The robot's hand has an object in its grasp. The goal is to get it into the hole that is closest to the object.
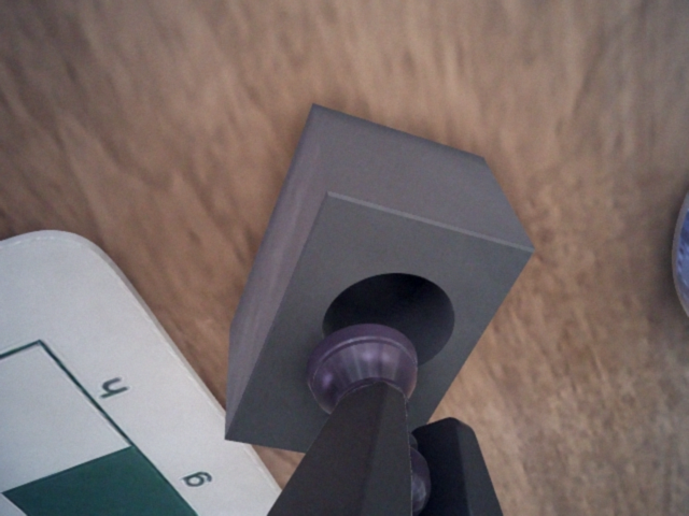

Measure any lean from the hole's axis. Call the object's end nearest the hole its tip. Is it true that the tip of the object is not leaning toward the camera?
Yes

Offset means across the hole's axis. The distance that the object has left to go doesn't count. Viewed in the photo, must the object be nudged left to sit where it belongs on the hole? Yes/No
No

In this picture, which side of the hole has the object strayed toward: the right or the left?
It has strayed toward the left.

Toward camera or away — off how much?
7.4 mm away from the camera.

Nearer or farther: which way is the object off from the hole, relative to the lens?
Farther

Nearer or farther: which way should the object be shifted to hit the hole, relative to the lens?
Nearer

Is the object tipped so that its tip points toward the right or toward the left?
Its tip points toward the left.

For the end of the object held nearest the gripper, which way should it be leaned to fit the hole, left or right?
left

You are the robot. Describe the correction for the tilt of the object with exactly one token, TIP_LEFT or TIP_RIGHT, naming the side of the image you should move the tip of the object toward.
TIP_RIGHT
